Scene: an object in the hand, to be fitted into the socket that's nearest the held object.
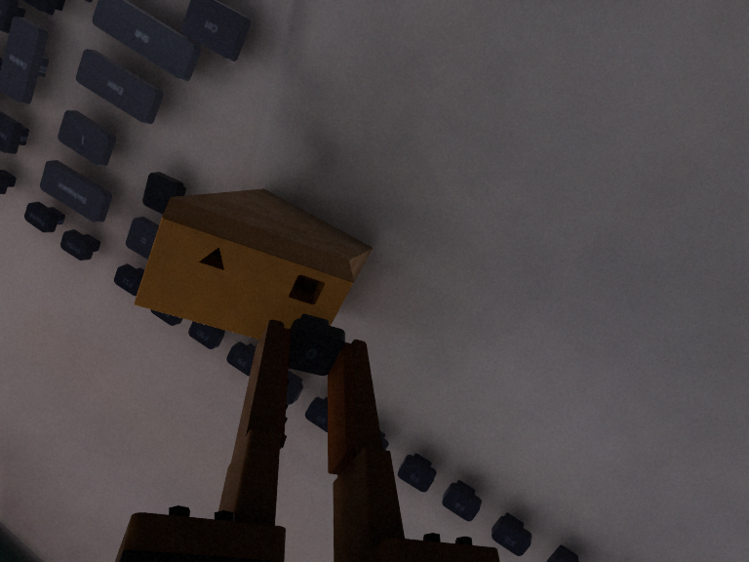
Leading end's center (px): (310, 327)
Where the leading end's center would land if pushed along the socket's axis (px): (307, 291)
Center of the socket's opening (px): (306, 290)

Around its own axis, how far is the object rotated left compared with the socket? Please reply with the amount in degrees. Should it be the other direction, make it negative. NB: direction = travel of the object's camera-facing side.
+1
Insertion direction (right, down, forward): [-0.15, -0.52, 0.84]

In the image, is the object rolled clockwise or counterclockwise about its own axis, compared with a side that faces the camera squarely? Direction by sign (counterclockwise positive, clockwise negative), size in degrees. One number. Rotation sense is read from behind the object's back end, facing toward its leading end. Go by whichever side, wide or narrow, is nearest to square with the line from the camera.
-25
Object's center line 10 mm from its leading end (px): (312, 349)
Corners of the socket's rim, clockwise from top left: (298, 274), (325, 283), (314, 305), (288, 297)

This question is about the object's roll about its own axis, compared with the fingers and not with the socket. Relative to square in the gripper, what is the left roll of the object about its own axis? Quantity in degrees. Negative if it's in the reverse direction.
-2
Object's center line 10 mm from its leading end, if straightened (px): (312, 347)

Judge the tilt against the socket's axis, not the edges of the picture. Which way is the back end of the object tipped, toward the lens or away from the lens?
Away from the lens

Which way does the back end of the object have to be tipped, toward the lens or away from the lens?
Toward the lens
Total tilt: 4°
